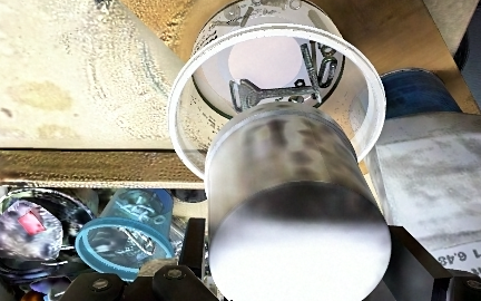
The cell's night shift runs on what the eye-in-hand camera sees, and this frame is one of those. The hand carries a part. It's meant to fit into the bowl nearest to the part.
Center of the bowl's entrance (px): [273, 126]
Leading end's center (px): [278, 170]
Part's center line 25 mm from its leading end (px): [286, 201]
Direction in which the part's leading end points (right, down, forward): [-0.01, -0.42, 0.91]

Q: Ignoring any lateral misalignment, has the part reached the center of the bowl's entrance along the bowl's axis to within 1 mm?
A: No
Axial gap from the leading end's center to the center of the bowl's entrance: 31.6 mm
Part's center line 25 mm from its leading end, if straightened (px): [284, 213]
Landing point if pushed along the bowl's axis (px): [273, 126]

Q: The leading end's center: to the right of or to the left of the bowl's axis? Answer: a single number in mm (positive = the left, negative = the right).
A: 0.0

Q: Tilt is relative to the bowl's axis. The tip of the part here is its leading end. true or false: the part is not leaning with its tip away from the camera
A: false

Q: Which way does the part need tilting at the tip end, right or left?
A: Right

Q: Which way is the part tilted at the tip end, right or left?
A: Left

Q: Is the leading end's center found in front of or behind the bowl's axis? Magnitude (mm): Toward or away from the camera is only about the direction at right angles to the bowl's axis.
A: 0.2 mm in front
